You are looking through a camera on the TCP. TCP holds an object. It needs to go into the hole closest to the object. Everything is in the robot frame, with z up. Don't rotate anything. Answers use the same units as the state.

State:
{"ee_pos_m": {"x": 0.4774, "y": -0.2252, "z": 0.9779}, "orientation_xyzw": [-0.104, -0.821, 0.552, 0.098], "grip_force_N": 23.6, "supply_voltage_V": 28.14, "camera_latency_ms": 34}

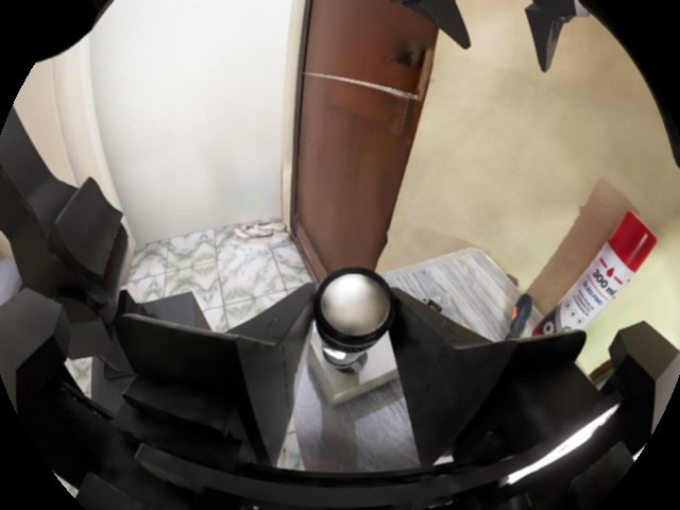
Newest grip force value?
23.6 N
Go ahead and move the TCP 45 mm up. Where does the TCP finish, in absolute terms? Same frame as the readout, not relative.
{"x": 0.4774, "y": -0.2252, "z": 1.0229}
